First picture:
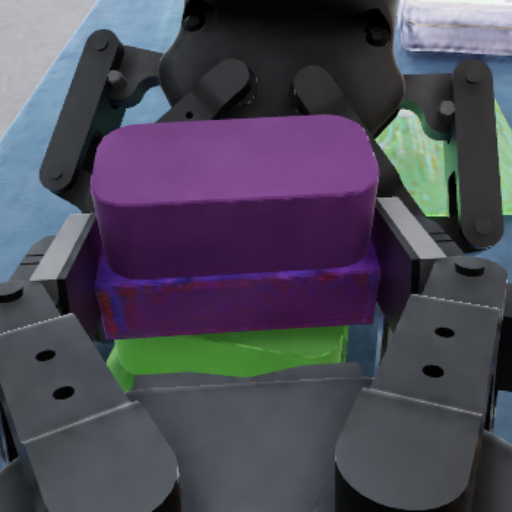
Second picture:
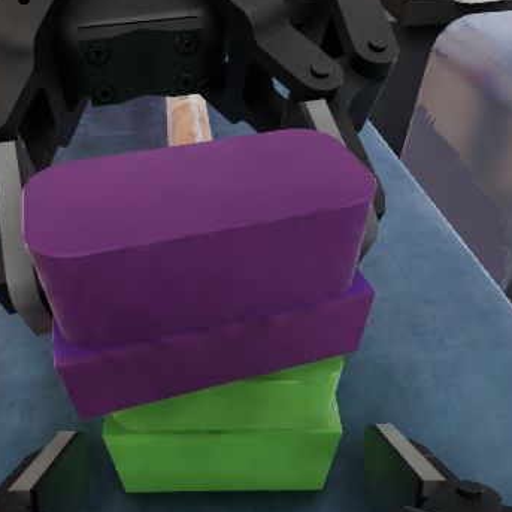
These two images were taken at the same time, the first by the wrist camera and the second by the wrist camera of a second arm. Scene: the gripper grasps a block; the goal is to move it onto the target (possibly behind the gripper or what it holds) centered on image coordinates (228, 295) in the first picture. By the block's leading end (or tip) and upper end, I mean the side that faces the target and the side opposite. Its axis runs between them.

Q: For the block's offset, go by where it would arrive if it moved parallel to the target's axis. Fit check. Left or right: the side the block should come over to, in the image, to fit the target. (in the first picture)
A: Left
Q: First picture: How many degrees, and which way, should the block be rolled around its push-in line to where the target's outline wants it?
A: 16° clockwise.
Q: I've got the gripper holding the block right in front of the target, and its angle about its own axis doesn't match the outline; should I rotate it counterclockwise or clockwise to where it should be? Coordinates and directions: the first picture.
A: Rotate it 16° clockwise.
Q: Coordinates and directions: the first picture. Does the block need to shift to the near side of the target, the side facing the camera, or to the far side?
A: near
